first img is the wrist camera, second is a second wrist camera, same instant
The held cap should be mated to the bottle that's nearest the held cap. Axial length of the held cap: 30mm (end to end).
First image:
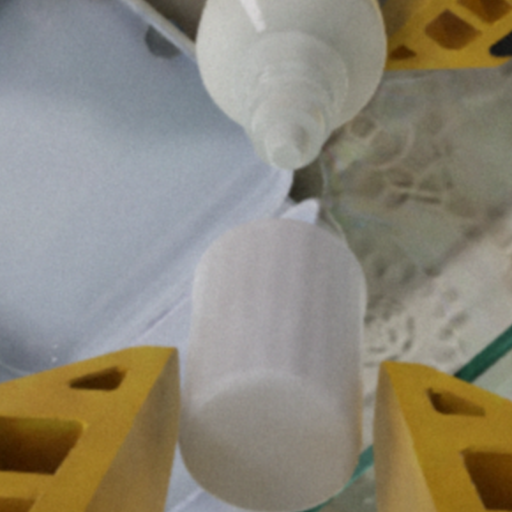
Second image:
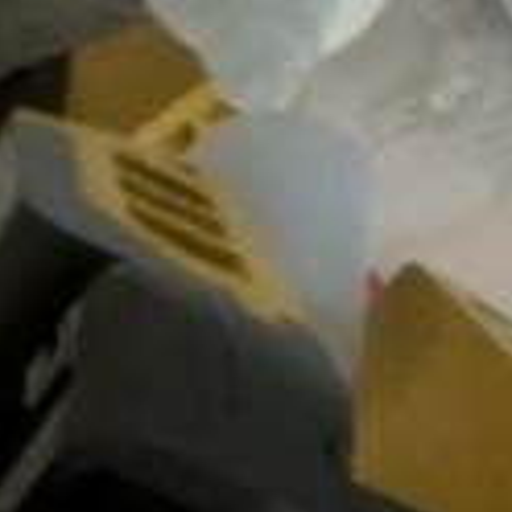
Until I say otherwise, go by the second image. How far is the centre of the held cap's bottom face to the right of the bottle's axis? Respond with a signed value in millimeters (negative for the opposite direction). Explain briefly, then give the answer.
Leading end at (277, 189), bottle at (257, 99)
Gap along the axis ≈ 30.1 mm
Pushed straight on, it lands at (279, 67)
Its miss has a component of 20.8 px right
Scale that way ≈ 7.28 px/mm
Offset = 20.8 / 7.28 = 2.9 mm
Answer: +2.9
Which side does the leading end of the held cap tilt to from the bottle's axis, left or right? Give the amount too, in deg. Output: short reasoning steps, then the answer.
Leading end at (277, 189)
10 mm back along its center line: (273, 241)
If it were straight, that would be at (276, 236)
The difference has a component of 3.1 px left
At about 8.58 px/mm, that's 3.1 / 8.58 = 0.4 mm
Its rear end leans asin(0.4 / 10) = 2° that way, so its leading end points right
Answer: right, 2°
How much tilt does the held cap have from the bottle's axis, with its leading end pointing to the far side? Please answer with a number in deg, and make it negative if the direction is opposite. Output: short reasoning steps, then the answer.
If it were straight, the held cap would be seen about 34° from end-on
It's seen about 37° from end-on
Its rear end leans 37 - 34 = 3° to the far side, so its leading end points to the near side
Answer: -3
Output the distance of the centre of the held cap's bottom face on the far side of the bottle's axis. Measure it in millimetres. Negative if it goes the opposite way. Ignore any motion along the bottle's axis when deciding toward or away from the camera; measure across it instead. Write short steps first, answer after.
The second image: leading end at (277, 189), bottle at (257, 99)
The first image: leading end at (279, 292), bottle at (286, 156)
Let g be the gap along the axis, d the offset away from the second image's camera, and s the offset to the right in the second image
s ≈ 2.8 mm
In the second image it looks 10.9 mm out along the axis: 0.51 g + 0.86 d - 0.01 s = 10.9
In the first image it looks 19.4 mm out along the axis: 0.47 g - 0.75 d + 0.45 s = 19.4
Solving: g = 30.2 mm, d = -5.2 mm
Answer: -5.2
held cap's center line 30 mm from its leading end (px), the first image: (268, 449)
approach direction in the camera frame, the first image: [0.05, -0.46, 0.89]
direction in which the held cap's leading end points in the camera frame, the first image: [0.06, -0.39, 0.92]
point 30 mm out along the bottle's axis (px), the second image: (253, 222)
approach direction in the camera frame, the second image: [0.02, -0.46, 0.89]
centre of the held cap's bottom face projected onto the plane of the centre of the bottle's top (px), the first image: (286, 185)
